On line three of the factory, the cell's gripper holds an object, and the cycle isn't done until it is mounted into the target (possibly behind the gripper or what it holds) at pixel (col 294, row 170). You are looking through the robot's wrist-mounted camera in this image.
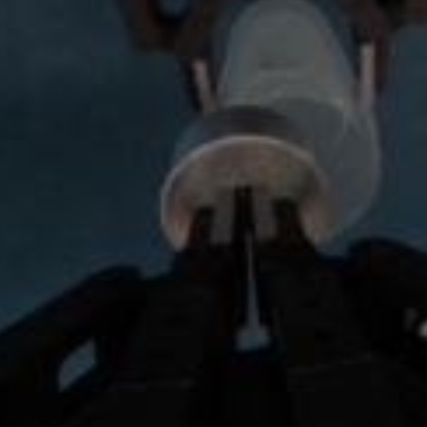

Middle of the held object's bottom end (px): (243, 168)
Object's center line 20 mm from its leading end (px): (245, 206)
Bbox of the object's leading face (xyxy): [171, 105, 314, 226]
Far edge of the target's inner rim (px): (294, 238)
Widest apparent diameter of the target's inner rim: 153 px
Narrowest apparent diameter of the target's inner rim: 138 px
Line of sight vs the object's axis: 34°
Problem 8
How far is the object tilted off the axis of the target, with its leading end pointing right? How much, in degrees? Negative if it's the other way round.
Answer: -4
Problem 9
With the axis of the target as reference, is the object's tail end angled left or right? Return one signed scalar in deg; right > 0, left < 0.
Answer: 4
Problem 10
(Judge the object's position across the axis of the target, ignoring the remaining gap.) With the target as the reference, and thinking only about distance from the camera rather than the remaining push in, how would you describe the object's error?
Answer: Closer to the camera than the target
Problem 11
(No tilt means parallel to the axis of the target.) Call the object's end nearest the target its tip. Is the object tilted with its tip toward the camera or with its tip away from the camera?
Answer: It's tilted 8° with its tip toward the camera.
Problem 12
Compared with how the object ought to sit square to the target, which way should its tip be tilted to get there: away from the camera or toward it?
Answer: Away from the camera
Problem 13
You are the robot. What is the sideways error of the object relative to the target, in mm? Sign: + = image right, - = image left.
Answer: -17.6 mm
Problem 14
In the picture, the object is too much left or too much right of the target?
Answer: Too much left
